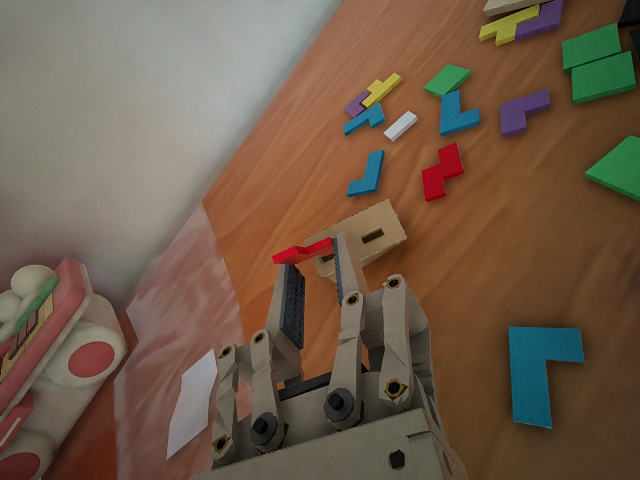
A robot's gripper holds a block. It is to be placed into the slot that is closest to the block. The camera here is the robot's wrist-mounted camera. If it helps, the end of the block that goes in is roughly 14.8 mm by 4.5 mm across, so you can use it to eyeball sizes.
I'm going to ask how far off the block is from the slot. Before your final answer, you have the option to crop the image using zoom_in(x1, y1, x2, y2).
zoom_in(290, 200, 390, 300)
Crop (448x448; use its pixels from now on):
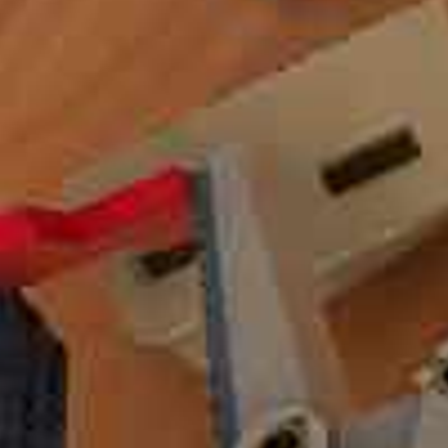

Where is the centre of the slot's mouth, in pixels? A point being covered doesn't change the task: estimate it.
(176, 251)

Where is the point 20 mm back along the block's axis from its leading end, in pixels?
(152, 209)

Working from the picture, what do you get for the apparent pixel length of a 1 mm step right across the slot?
6.3

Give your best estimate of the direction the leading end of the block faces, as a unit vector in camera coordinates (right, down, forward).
[0.33, 0.08, 0.94]

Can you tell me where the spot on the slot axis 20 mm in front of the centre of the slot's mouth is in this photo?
(153, 249)

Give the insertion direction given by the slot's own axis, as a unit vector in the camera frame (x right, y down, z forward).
[0.19, 0.06, 0.98]

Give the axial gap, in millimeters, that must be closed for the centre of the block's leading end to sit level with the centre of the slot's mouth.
Hard to tell from nearly end-on: roughly 0 to 24 mm. A look from the side would settle it.

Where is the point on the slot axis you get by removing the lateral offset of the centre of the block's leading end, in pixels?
(154, 249)

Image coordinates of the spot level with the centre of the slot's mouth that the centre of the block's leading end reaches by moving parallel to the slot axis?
(215, 223)

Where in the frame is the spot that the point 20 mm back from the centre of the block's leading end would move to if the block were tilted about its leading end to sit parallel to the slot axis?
(172, 213)

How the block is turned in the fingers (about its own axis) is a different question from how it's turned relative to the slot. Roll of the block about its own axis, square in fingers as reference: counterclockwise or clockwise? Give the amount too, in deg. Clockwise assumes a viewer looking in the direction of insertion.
1.4° clockwise

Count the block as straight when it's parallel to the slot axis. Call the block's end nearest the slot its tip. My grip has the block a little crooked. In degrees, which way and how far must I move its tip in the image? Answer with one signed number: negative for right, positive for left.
7.8°

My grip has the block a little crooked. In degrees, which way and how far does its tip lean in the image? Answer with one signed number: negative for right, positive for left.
-7.8°

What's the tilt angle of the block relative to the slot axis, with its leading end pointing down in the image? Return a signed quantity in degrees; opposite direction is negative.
1.5

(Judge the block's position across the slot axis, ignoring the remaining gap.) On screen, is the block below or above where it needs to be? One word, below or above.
above

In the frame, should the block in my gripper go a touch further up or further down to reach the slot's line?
down

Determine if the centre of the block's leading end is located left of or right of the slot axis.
right

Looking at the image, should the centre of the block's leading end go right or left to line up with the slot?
left

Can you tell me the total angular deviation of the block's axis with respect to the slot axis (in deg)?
8.0
